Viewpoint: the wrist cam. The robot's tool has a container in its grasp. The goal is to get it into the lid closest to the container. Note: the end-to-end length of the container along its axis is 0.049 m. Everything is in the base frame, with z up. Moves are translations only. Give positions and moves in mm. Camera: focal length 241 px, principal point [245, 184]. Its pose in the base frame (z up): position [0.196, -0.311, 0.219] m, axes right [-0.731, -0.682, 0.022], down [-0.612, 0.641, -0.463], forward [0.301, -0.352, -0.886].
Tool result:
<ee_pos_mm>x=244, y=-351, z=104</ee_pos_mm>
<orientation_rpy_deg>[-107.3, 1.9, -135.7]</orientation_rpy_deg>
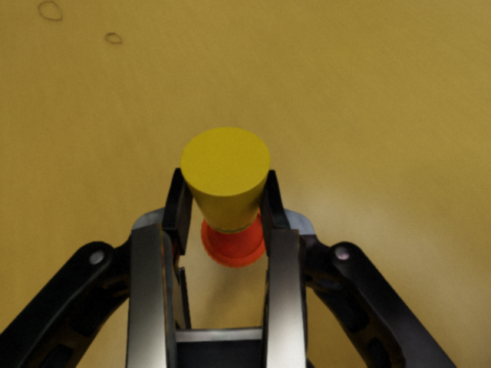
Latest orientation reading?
[-107.3, 1.9, -135.7]
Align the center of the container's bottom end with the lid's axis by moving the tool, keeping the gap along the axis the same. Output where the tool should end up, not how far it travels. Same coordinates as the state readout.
x=237, y=-348, z=104
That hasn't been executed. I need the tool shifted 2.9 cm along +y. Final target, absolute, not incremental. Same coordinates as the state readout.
x=244, y=-322, z=104
